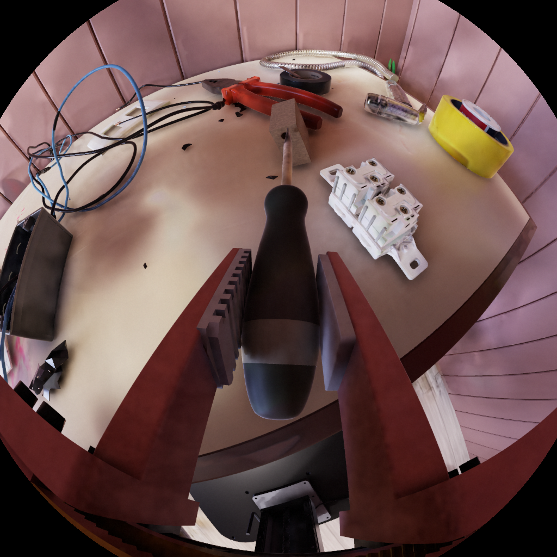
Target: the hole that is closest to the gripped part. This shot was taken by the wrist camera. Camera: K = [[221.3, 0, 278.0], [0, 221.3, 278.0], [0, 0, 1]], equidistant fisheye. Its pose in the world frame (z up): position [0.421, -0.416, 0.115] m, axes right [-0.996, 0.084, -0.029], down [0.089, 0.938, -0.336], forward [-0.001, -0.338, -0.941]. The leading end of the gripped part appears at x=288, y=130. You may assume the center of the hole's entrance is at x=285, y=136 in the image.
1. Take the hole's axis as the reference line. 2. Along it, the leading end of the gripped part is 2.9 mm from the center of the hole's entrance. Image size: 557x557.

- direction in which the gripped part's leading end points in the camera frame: [0.05, -0.91, 0.42]
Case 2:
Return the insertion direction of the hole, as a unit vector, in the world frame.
[-0.11, -0.99, 0.00]
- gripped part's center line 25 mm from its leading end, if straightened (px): x=288, y=152
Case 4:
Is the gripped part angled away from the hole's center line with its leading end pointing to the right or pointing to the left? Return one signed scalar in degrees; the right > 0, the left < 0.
1
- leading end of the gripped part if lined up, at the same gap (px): x=285, y=138
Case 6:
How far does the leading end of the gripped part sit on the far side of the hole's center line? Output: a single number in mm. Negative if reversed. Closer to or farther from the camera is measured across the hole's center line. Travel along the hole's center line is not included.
-6.7
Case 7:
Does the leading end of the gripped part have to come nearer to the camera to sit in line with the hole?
no
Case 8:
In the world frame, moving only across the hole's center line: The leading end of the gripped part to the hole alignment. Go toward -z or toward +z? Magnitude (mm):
6.7 mm -z
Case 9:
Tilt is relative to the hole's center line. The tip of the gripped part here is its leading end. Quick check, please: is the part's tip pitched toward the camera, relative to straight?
No
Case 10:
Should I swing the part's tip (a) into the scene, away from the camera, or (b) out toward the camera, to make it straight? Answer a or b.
b
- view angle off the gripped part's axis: 27°
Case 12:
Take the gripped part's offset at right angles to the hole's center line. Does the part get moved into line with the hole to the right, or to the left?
left
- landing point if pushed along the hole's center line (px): x=288, y=127
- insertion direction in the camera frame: [0.03, -0.94, 0.34]
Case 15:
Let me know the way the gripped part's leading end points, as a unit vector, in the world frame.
[-0.13, -0.99, -0.09]
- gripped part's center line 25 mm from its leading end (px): x=287, y=149
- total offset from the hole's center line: 6.9 mm
